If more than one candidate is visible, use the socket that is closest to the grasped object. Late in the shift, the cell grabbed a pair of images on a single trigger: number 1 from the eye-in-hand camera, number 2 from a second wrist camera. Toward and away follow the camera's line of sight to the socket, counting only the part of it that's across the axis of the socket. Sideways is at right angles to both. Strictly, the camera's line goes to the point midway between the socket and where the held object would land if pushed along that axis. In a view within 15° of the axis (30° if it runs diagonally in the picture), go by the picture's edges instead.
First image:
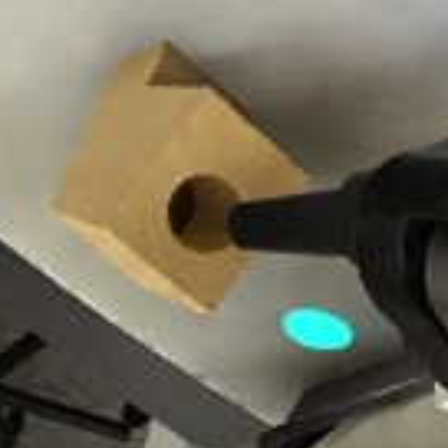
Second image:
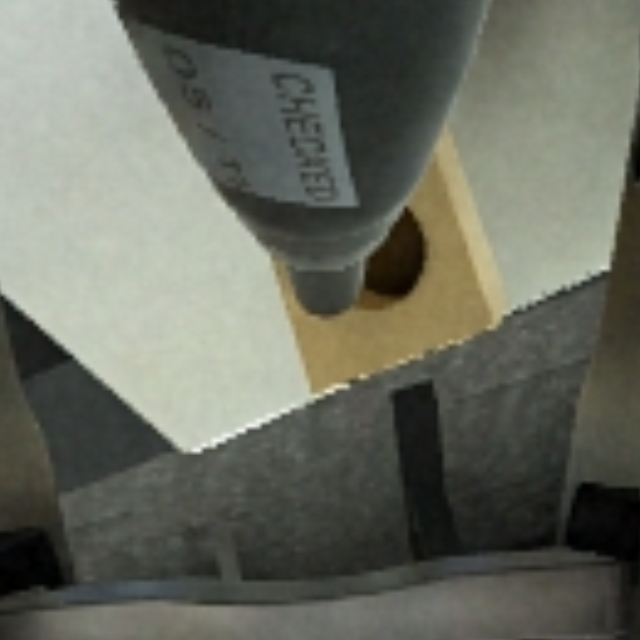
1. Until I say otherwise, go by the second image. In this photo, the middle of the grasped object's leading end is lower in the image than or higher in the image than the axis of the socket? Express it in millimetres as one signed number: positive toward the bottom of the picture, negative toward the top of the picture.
3.2
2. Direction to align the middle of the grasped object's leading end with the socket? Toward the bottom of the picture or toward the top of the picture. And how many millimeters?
up, 3.2 mm
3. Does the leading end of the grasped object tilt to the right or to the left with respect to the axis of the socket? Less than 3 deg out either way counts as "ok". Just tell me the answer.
left
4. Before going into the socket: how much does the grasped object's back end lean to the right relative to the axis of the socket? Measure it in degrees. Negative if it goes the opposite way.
7
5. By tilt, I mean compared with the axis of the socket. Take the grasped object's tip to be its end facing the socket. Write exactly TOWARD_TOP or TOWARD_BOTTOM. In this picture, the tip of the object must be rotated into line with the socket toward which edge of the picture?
TOWARD_TOP
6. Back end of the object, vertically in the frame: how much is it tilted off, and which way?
24°, up
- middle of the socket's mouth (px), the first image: (205, 214)
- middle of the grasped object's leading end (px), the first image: (244, 226)
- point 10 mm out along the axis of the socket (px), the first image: (224, 218)
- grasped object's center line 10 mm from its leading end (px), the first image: (284, 225)
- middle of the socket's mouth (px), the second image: (371, 251)
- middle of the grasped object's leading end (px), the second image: (327, 283)
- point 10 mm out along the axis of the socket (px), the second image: (362, 254)
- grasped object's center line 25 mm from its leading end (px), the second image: (322, 211)
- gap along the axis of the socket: 28.7 mm
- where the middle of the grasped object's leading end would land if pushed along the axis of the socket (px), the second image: (357, 272)
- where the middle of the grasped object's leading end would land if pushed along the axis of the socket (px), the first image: (189, 212)
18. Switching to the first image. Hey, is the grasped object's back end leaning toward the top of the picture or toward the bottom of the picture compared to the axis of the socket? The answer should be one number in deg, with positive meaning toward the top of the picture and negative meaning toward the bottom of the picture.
11
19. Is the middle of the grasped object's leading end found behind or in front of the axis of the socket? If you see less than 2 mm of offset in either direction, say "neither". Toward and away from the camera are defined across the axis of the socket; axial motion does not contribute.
in front
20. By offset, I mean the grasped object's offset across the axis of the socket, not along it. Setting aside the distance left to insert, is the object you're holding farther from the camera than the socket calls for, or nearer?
Nearer
